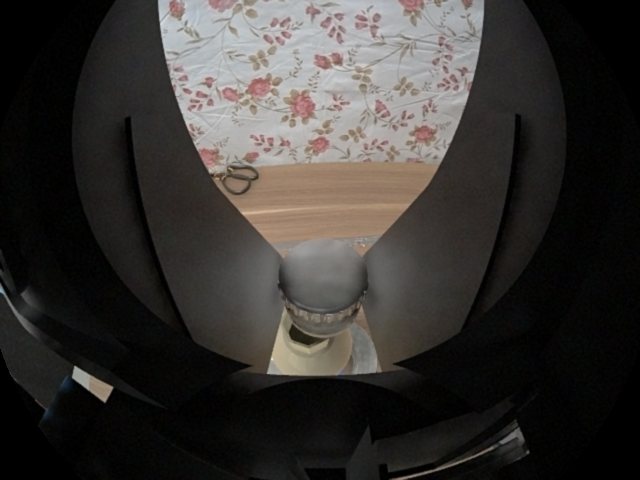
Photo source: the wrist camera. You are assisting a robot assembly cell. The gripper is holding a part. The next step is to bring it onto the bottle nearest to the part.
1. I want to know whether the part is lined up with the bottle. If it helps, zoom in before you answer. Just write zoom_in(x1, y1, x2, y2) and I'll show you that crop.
zoom_in(240, 250, 380, 390)
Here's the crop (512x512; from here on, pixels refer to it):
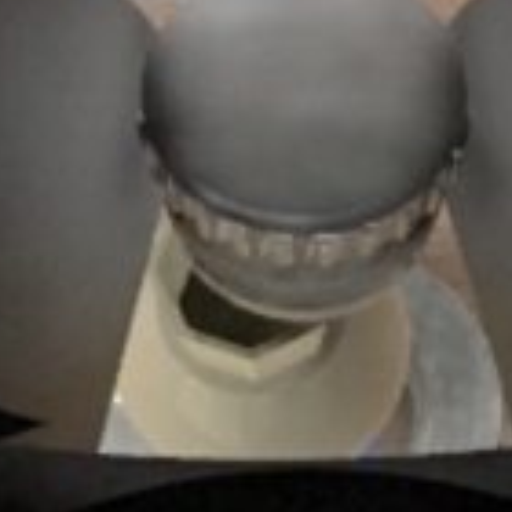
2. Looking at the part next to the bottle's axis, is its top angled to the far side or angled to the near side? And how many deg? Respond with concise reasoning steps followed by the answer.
If it were straight, the part would be seen about 19° from end-on
It's seen about 24° from end-on
Its top leans 24 - 19 = 5° to the far side, so its lower end points to the near side
Answer: Far side, 5 degrees
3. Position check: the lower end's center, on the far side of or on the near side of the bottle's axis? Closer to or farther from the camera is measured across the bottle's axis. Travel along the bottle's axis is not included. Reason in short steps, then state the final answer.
Lower end at (303, 197), bottle at (246, 262)
Gap along the axis ≈ 14.6 mm
Pushed straight on, it lands at (302, 230)
Its miss has a component of 27.3 px to the far side
Scale that way ≈ 6.74 px/mm
Offset = 27.3 / 6.74 = 4.1 mm
Answer: Far side
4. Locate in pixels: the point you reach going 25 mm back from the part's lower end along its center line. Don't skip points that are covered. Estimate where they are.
(303, 97)
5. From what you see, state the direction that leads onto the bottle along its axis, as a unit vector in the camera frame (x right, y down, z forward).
[0.00, 0.57, 0.82]
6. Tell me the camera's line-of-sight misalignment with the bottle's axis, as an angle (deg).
15 degrees
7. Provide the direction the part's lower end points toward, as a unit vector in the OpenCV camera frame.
[0.01, 0.64, 0.77]
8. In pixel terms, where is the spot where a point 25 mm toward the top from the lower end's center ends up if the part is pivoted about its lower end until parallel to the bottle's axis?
(305, 115)
